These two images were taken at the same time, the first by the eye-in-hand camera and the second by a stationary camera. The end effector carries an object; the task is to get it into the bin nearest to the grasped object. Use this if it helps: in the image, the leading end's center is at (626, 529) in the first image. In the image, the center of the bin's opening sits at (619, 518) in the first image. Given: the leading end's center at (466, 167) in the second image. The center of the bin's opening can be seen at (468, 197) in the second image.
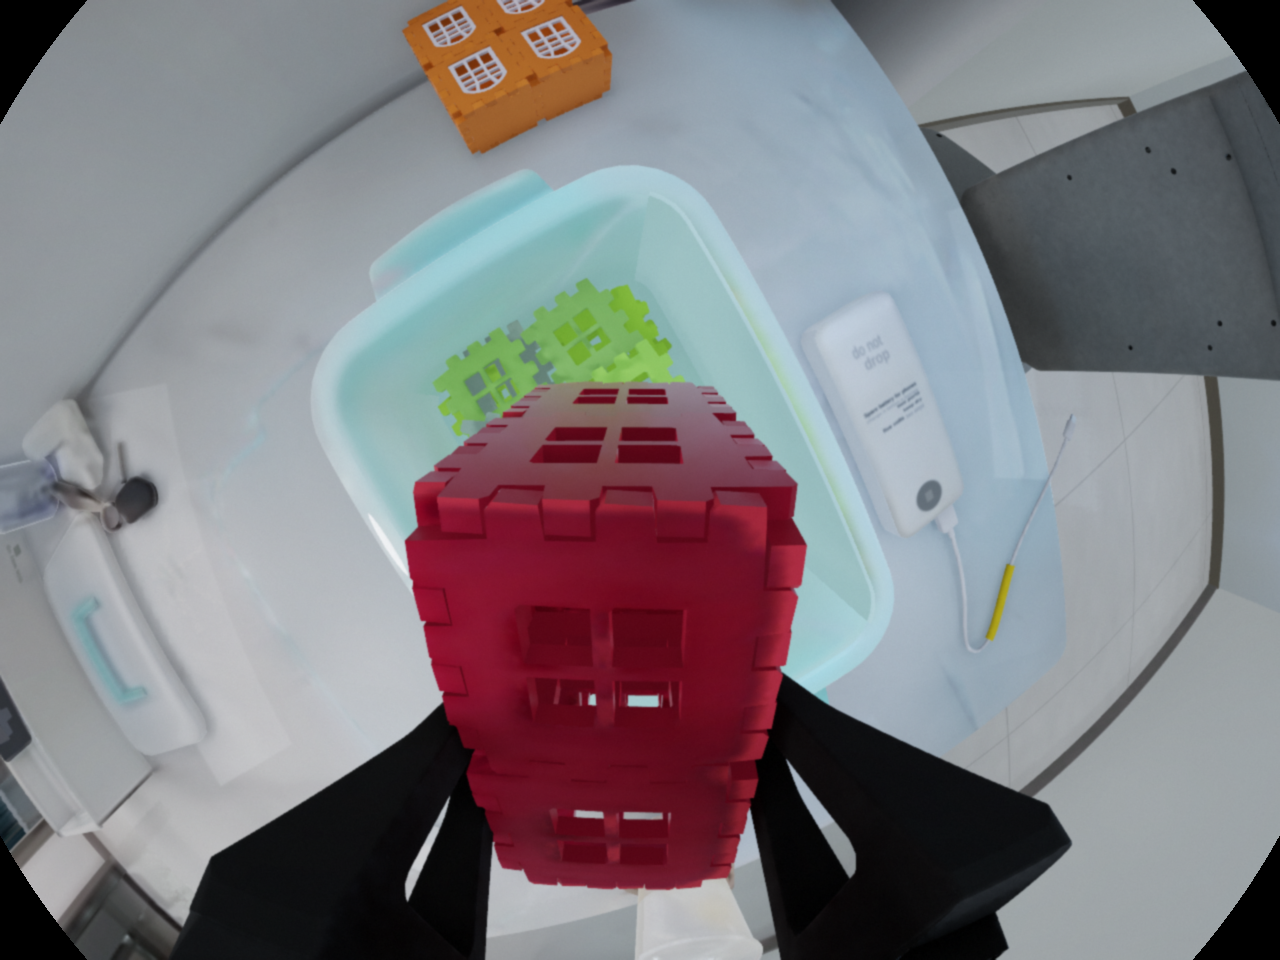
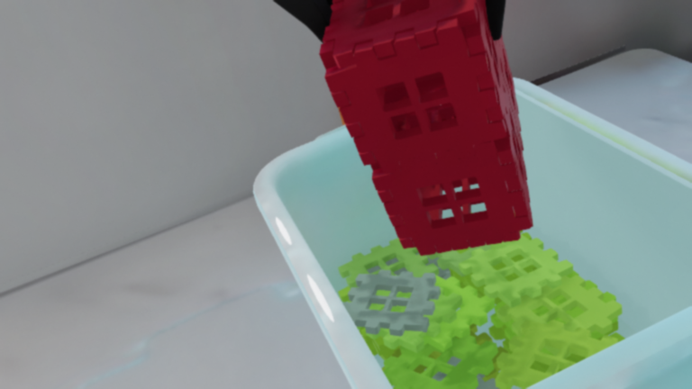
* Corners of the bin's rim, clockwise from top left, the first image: (309, 380), (658, 165), (890, 627), (593, 790)
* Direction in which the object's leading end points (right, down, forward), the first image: [0.01, -0.33, 0.94]
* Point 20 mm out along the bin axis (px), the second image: (462, 161)
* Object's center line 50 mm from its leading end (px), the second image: (437, 80)
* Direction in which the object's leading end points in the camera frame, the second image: [0.35, 0.70, 0.62]
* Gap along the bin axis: 16.5 mm
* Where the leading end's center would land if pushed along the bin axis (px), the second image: (471, 196)
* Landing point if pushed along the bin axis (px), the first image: (623, 517)
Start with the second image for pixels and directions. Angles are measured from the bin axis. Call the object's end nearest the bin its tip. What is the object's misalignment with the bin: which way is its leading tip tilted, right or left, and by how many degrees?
Right, 6 degrees
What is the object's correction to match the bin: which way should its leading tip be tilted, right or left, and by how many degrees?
Left, 6 degrees
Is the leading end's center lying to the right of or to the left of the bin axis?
Right
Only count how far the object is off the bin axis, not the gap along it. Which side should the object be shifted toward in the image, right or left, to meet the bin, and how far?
Left, 1.5 mm
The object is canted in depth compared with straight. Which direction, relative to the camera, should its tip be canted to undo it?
Toward the camera
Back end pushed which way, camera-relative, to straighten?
Away from the camera.
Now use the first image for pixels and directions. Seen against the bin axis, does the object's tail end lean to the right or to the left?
Left
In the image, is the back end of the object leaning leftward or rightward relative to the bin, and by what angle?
Leftward, 5°
